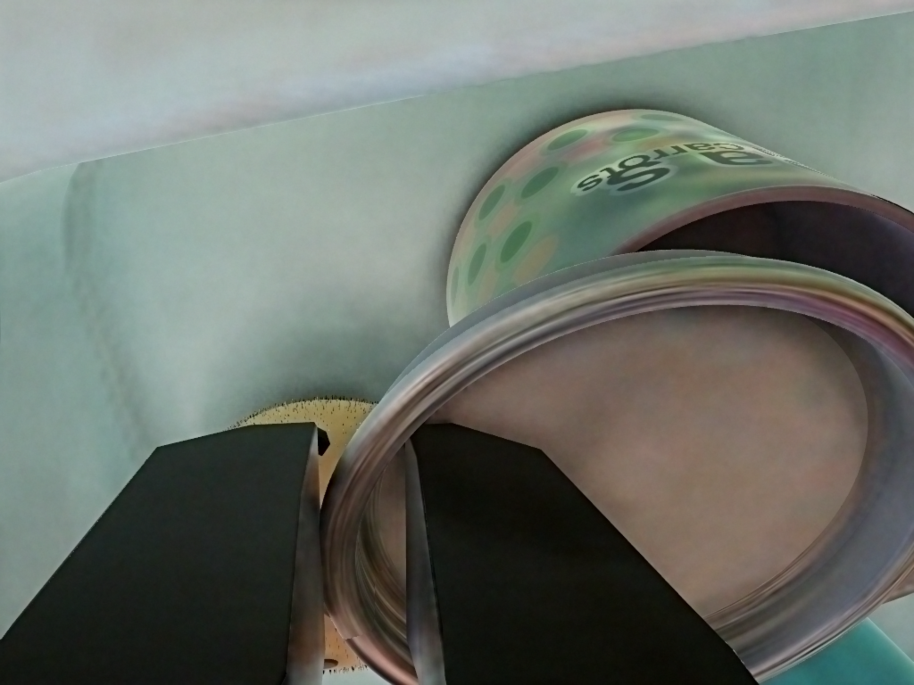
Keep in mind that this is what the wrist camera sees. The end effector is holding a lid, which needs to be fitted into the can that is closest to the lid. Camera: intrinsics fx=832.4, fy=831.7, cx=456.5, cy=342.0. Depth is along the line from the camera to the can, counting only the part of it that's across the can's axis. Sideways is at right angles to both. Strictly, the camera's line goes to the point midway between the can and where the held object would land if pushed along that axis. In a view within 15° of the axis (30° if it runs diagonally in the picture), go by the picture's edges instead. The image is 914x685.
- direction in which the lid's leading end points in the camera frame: [-0.12, -0.58, 0.80]
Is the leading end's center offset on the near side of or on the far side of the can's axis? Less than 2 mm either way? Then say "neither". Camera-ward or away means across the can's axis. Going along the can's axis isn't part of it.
near side
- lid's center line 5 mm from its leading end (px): [634, 518]
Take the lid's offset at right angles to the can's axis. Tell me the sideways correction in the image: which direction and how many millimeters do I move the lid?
Right, 14.8 mm
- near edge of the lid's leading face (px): [472, 308]
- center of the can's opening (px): [751, 442]
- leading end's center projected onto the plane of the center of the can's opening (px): [599, 442]
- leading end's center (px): [621, 483]
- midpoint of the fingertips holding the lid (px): [365, 537]
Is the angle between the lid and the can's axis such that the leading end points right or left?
right
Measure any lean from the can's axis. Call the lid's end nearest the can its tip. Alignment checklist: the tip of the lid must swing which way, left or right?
left
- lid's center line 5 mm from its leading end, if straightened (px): [635, 510]
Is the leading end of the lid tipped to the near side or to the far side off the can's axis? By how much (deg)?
near side, 10 degrees
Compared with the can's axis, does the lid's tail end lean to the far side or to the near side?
far side
